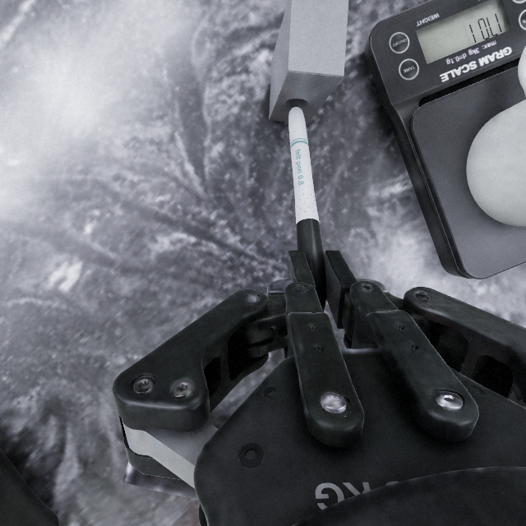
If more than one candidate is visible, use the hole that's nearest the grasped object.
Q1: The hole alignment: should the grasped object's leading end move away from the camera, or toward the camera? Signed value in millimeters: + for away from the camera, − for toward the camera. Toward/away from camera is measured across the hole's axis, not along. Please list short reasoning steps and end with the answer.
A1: Leading end at [295, 110], hole at [296, 103]
Gap along the axis ≈ 3.3 mm
Pushed straight in, it lands at [295, 104]
Its miss has a component of 1.7 px away from the camera
Scale that way ≈ 0.61 px/mm
Offset = 1.7 / 0.61 = 2.8 mm
Answer: -2.8

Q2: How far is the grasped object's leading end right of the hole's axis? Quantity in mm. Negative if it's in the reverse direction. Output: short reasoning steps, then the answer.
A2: Leading end at [295, 110], hole at [296, 103]
Gap along the axis ≈ 3.3 mm
Pushed straight in, it lands at [295, 104]
Its miss has a component of 0.7 px left
Scale that way ≈ 1.57 px/mm
Offset = 0.7 / 1.57 = 0.4 mm
Answer: -0.4

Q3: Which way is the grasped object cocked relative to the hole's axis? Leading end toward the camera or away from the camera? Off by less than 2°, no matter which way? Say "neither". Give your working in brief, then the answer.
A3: If it were straight, the grasped object would be seen about 70° from end-on
It's seen about 40° from end-on
Its back end leans 70 - 40 = 30° toward the camera, so its leading end points away from the camera
Answer: Away

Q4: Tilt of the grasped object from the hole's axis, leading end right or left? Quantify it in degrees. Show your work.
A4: Leading end at [295, 110]
50 mm back along its center line: [302, 170]
If it were straight, that would be at [291, 188]
The difference has a component of 9.4 px right
At about 1.63 px/mm, that's 9.4 / 1.63 = 5.8 mm
Its back end leans asin(5.8 / 50) = 7° that way, so its leading end points left
Answer: Left, 7°

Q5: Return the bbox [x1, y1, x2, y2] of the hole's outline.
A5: [285, 98, 308, 107]

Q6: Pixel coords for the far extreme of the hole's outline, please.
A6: [296, 107]

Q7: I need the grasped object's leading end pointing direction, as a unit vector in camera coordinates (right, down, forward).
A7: [-0.04, -0.90, 0.43]

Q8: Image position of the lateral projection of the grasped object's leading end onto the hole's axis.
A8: [296, 108]
